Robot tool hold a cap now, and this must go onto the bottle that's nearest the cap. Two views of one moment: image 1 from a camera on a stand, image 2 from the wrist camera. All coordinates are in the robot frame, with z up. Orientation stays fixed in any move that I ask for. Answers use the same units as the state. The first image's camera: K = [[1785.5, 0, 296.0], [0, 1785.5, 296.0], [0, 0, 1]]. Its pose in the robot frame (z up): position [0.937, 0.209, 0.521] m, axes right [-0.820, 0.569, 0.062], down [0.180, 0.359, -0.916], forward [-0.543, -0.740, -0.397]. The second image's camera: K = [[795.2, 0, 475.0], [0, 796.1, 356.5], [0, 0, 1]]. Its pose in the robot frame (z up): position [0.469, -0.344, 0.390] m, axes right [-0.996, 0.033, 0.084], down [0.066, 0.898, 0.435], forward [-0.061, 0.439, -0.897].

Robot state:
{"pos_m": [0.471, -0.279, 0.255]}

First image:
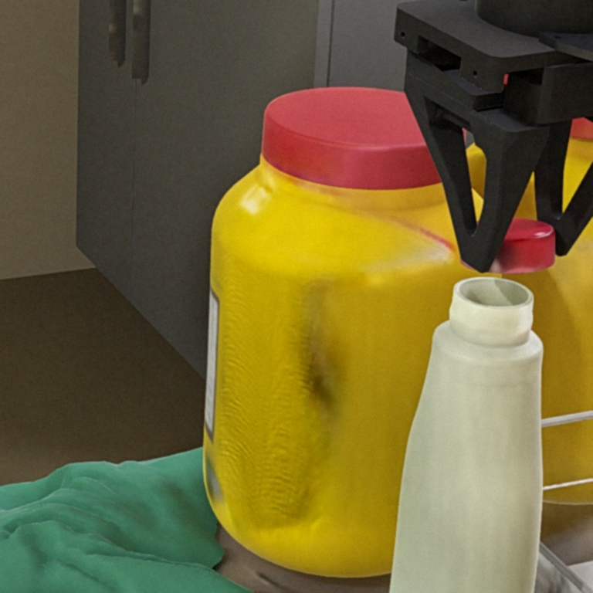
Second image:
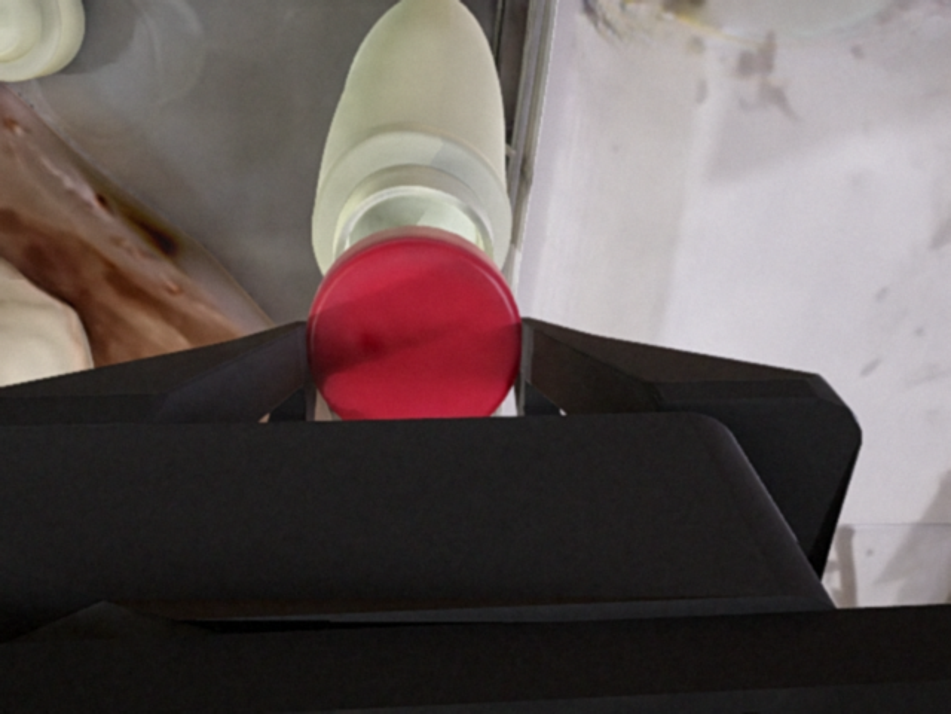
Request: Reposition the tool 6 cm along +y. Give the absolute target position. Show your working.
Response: Now at [0.471, -0.279, 0.255]
Move by [0.000, 0.060, 0.000]
x: 0.471 + 0.000 = 0.471
y: -0.279 + 0.060 = -0.219
z: 0.255 + 0.000 = 0.255
Final answer: [0.471, -0.219, 0.255]
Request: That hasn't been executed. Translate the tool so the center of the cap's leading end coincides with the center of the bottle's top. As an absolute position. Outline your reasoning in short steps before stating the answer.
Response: Now at [0.471, -0.279, 0.255]
Move by [0.000, -0.006, -0.016]
x: 0.471 + 0.000 = 0.471
y: -0.279 - 0.006 = -0.285
z: 0.255 - 0.016 = 0.239
Final answer: [0.471, -0.285, 0.239]
